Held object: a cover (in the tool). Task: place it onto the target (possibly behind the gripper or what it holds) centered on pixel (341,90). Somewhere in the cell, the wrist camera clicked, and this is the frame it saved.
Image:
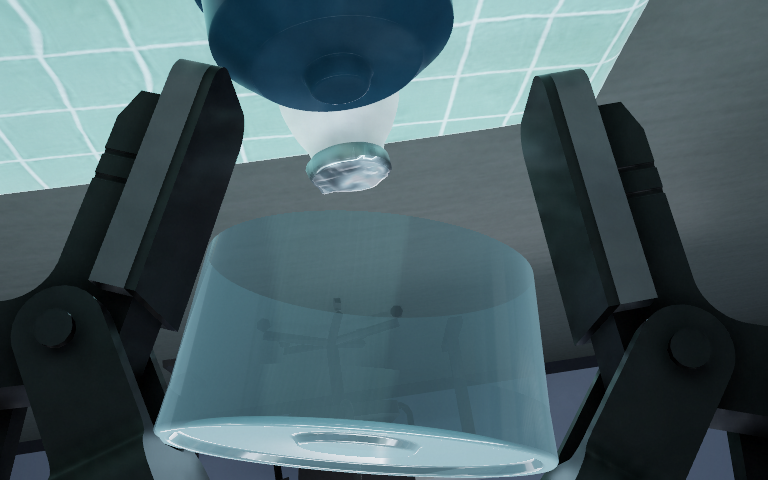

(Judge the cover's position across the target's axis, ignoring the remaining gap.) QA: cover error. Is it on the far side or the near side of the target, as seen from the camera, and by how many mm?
Near side, 6.6 mm
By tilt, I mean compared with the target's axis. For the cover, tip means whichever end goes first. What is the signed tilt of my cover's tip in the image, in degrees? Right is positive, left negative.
12°
